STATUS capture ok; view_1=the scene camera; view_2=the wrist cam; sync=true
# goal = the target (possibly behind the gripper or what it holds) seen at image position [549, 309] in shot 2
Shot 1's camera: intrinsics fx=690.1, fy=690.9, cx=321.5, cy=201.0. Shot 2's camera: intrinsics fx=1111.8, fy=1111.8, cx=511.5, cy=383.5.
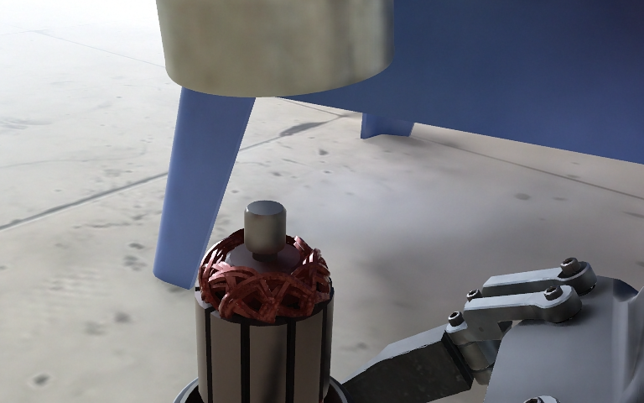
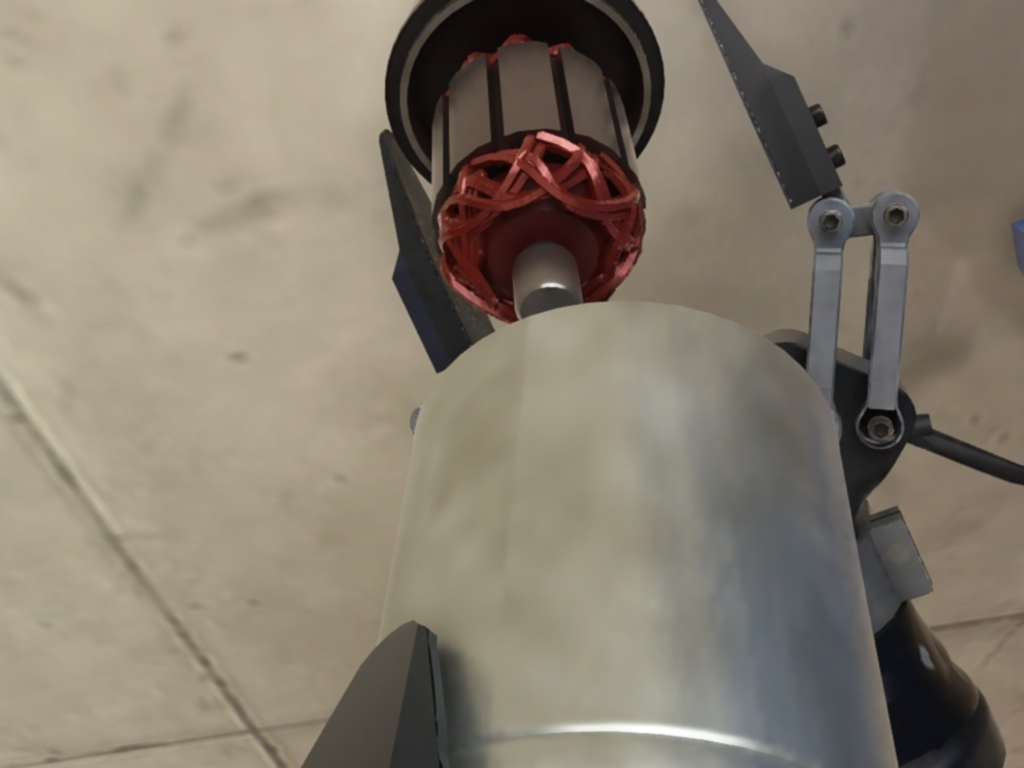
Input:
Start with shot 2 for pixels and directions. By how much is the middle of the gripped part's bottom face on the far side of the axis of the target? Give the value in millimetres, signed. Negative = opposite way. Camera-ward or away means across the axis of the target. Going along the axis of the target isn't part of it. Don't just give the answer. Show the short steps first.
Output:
Shot 2: leading end at (622, 462), target at (549, 309)
Shot 1: leading end at (280, 58), target at (265, 207)
Let g be the gap along the axis, d the offset away from shot 2's camera, and s the offset to the right in shot 2
s ≈ 7.8 mm
In shot 2 it looks 22.6 mm out along the axis: 0.64 g + 0.77 d - 0.03 s = 22.6
In shot 1 it looks 38.8 mm out along the axis: 0.91 g - 0.3 d + 0.28 s = 38.8
Solving: g = 39.3 mm, d = -3.0 mm
Answer: -3.0
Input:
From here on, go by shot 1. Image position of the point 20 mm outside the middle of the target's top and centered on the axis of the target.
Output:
(265, 137)
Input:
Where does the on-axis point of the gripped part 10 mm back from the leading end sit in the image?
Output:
(277, 20)
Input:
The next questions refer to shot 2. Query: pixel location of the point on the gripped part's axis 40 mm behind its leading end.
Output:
(621, 718)
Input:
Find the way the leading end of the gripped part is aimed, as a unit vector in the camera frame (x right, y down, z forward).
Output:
[0.07, -0.69, 0.72]
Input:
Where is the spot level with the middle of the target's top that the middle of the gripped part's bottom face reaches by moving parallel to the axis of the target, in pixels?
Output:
(594, 289)
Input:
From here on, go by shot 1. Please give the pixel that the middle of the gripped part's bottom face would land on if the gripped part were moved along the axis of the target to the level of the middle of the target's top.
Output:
(278, 196)
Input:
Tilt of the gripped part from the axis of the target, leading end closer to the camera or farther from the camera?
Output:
farther
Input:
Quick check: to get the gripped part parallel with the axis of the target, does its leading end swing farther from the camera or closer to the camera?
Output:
closer
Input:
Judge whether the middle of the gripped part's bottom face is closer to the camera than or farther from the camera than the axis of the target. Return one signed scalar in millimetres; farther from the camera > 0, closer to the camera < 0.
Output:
7.5
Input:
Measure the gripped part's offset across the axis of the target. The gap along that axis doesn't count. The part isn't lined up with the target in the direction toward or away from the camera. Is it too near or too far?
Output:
Too far
